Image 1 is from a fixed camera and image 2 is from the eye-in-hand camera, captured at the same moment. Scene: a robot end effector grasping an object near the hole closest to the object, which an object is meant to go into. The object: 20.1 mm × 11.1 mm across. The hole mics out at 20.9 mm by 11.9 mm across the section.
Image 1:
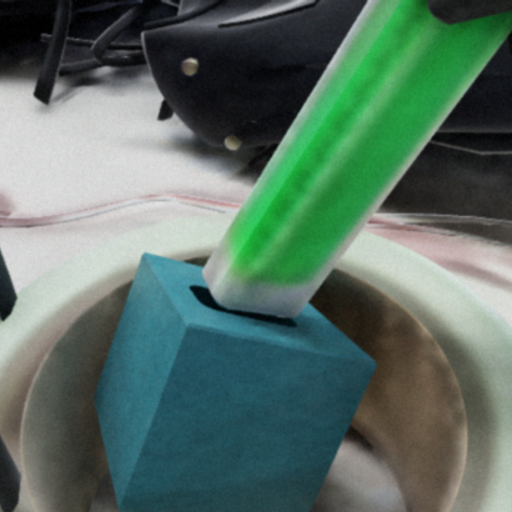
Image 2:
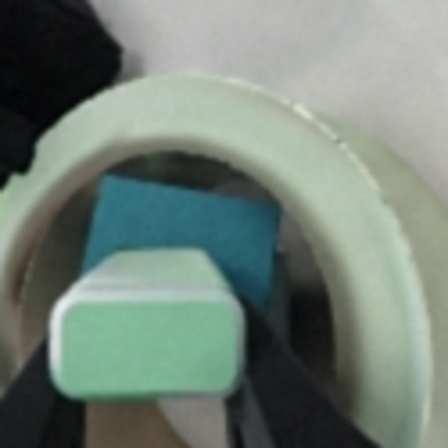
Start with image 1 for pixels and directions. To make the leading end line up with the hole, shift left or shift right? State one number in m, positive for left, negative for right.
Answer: 0.0002

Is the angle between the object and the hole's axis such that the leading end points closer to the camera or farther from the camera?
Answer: farther

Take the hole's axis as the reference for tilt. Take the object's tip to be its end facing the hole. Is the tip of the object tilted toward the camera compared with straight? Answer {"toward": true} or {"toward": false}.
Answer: {"toward": false}

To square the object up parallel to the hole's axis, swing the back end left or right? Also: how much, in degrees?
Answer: 11° left

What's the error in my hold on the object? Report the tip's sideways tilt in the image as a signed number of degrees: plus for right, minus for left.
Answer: -11°

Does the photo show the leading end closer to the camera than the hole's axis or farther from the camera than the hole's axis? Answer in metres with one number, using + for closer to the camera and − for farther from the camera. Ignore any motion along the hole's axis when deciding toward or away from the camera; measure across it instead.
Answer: -0.0006

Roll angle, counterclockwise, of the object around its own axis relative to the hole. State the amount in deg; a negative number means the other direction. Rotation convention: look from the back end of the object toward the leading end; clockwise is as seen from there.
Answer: 11

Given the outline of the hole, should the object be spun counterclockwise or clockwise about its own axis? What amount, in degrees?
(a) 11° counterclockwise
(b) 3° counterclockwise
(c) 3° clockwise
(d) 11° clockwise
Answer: d
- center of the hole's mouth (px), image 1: (243, 306)
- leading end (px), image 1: (248, 296)
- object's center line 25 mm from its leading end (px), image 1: (321, 190)
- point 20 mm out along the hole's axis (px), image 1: (282, 207)
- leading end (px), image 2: (160, 277)
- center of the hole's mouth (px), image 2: (157, 281)
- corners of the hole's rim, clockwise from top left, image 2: (113, 243), (213, 261), (203, 320), (100, 301)
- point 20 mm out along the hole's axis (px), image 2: (156, 254)
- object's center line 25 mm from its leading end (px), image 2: (158, 289)
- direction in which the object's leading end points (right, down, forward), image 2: [0.01, 0.15, 0.99]
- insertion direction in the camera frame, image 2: [0.01, 0.46, 0.89]
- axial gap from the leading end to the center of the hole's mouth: 0.0019 m
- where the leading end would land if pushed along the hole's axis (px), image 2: (160, 279)
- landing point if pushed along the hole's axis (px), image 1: (245, 305)

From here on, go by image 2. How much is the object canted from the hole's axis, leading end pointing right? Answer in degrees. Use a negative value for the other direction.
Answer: 0
